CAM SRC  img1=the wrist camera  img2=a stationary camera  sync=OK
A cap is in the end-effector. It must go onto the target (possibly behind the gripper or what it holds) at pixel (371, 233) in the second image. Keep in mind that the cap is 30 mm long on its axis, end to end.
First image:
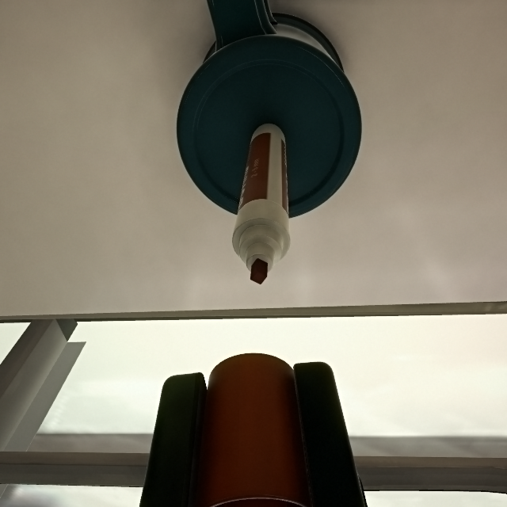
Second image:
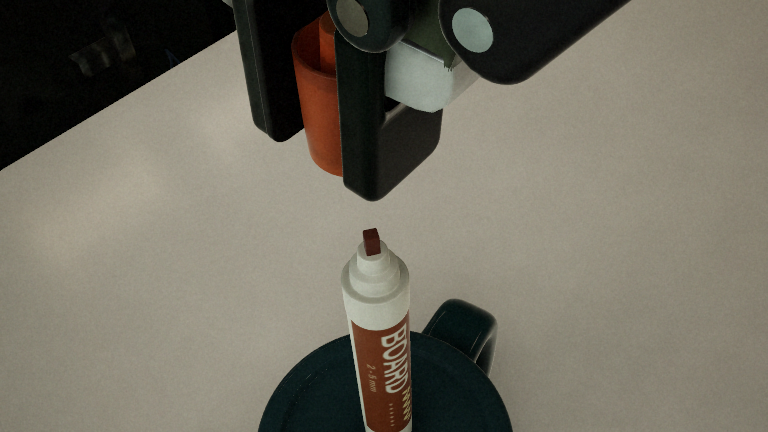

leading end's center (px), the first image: (252, 380)
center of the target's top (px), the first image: (258, 278)
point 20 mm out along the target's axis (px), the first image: (254, 333)
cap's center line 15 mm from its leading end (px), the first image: (254, 453)
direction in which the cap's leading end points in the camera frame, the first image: [-0.02, -0.59, 0.81]
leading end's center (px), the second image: (353, 145)
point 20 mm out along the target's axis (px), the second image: (365, 174)
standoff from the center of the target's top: 31 mm
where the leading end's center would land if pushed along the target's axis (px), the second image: (363, 240)
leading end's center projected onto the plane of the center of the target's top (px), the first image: (258, 285)
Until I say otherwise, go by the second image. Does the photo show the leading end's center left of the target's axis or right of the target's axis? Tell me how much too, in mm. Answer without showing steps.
left, 2 mm
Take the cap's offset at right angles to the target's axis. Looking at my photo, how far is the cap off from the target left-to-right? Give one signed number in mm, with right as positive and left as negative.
-2 mm
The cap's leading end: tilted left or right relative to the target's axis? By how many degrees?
left, 2°
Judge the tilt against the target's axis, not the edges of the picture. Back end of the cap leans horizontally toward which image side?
Right
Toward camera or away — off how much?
2 mm toward the camera.
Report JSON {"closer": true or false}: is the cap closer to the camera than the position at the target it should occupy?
{"closer": true}
